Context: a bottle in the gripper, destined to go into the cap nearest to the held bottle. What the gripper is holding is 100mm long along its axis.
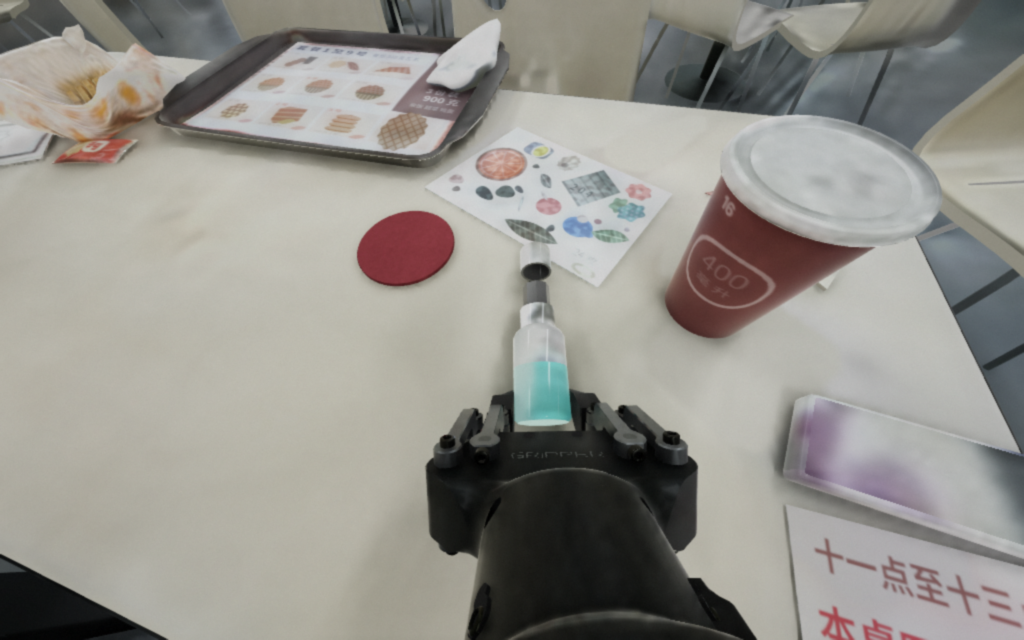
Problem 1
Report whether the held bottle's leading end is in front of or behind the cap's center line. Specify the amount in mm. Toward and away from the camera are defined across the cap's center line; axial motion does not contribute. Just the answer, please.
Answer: 7 mm in front
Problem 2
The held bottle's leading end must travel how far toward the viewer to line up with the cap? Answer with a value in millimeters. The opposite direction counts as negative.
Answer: -7
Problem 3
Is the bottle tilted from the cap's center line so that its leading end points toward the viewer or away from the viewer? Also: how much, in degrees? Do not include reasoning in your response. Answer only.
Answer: 4.7 degrees toward
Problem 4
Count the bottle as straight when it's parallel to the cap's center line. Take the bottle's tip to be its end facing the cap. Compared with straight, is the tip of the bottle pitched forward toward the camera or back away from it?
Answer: The tip is pitched forward toward the camera.
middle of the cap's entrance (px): [536, 272]
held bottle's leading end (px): [535, 287]
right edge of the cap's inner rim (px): [549, 271]
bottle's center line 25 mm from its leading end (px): [537, 316]
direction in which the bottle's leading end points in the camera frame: [-0.01, -0.91, 0.42]
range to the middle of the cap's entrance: 26.3 cm
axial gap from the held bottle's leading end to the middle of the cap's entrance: 19 mm
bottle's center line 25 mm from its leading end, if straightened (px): [537, 315]
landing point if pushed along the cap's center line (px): [534, 267]
